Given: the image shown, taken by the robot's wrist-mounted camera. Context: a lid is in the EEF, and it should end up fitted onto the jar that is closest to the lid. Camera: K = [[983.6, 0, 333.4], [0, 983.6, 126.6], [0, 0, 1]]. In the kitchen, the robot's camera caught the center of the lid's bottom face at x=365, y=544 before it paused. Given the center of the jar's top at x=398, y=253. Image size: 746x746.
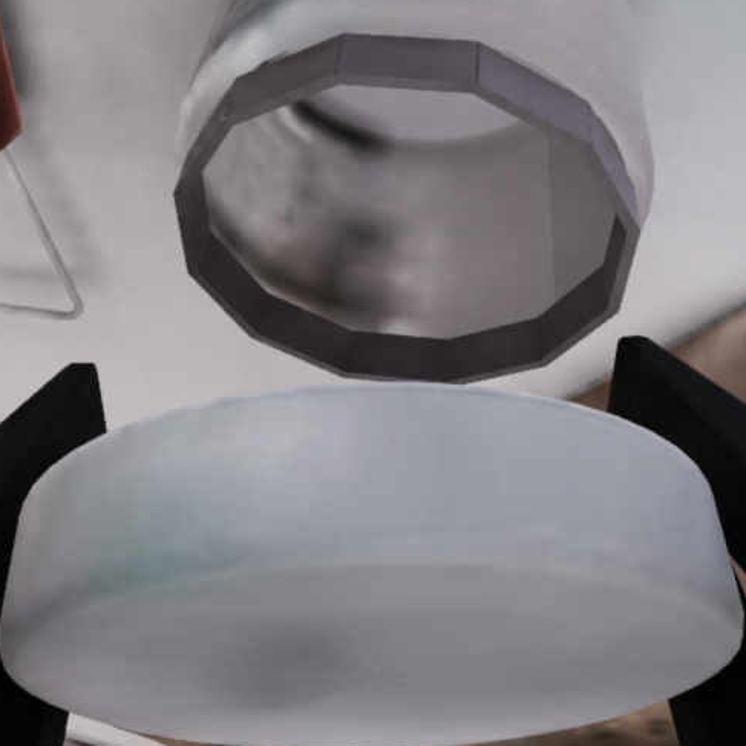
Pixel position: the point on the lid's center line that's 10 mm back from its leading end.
x=370, y=667
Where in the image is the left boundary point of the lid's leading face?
x=26, y=548
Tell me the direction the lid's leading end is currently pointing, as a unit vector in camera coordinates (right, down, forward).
[-0.02, -0.74, 0.68]
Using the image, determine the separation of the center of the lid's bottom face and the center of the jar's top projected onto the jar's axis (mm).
35.5 mm
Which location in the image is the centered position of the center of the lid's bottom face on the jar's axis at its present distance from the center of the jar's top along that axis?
x=366, y=548
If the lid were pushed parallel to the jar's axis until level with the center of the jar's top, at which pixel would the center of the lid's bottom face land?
x=398, y=249
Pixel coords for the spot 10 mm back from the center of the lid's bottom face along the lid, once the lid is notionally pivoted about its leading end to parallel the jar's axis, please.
x=352, y=662
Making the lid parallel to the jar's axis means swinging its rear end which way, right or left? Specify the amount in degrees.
Left, 9 degrees
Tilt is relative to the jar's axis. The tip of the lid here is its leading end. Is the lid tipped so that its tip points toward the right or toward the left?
Its tip points toward the left.
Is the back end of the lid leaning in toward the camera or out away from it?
away
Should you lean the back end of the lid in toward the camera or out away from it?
toward
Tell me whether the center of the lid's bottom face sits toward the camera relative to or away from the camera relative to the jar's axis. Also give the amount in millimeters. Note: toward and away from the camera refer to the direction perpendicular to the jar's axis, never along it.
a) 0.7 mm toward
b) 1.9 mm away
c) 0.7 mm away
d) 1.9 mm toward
a
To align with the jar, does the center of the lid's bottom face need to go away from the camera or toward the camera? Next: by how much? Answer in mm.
Away, 0.7 mm
